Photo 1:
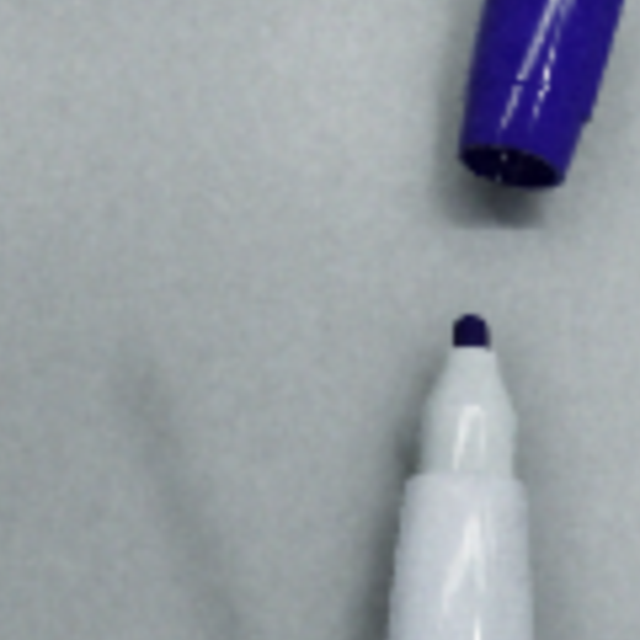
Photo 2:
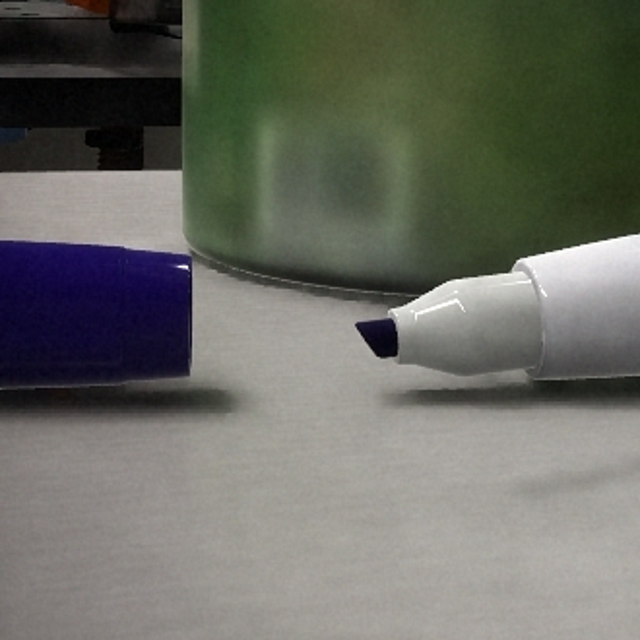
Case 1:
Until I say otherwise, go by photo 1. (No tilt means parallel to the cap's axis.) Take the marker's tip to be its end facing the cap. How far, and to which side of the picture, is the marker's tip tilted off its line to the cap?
12° to the left

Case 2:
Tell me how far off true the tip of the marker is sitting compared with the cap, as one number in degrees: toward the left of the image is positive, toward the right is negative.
12°

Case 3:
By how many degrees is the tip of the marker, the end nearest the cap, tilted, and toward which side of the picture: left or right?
12° to the left

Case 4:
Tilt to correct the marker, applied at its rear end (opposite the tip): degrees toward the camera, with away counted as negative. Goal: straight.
-5°

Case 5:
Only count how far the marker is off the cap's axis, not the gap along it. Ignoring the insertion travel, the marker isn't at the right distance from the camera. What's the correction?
Bring it closer to the camera.
